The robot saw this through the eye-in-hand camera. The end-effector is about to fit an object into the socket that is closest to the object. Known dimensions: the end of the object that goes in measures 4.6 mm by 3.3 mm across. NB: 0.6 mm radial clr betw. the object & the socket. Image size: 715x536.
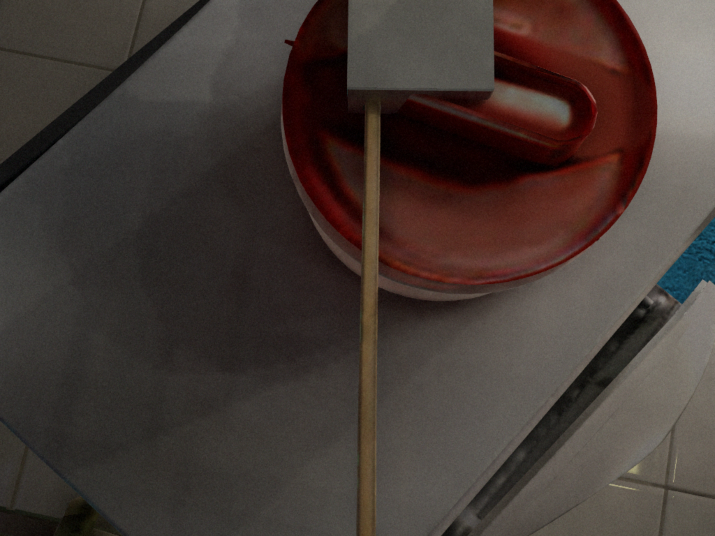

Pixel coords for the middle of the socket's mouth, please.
(371, 107)
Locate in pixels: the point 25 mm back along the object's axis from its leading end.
(372, 179)
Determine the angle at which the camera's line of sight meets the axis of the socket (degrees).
68
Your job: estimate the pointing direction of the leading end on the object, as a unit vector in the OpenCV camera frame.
[0.02, -0.96, 0.26]
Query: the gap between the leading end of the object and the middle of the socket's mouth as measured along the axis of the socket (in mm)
1.2
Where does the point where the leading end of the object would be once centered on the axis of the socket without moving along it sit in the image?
(371, 111)
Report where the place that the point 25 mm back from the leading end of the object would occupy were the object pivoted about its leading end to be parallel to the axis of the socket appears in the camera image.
(372, 182)
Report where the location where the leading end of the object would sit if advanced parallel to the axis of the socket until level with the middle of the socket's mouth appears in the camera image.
(372, 99)
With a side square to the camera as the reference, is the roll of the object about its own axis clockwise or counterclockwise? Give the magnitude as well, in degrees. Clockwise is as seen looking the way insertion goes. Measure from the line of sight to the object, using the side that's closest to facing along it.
Hard to tell from this view: probably between 32° clockwise and 1° clockwise. I'd look again from closer, or from another side.
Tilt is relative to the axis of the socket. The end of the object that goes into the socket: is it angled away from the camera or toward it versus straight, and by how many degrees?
Away from the camera, 8°
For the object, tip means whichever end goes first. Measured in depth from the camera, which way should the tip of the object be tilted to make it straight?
Toward the camera
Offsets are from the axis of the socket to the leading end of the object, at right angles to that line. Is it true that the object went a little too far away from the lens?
No
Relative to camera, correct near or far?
Far
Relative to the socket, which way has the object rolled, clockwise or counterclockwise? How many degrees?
Hard to tell from this view: somewhere between 15° clockwise and 17° counterclockwise. A closer look or another angle would help.
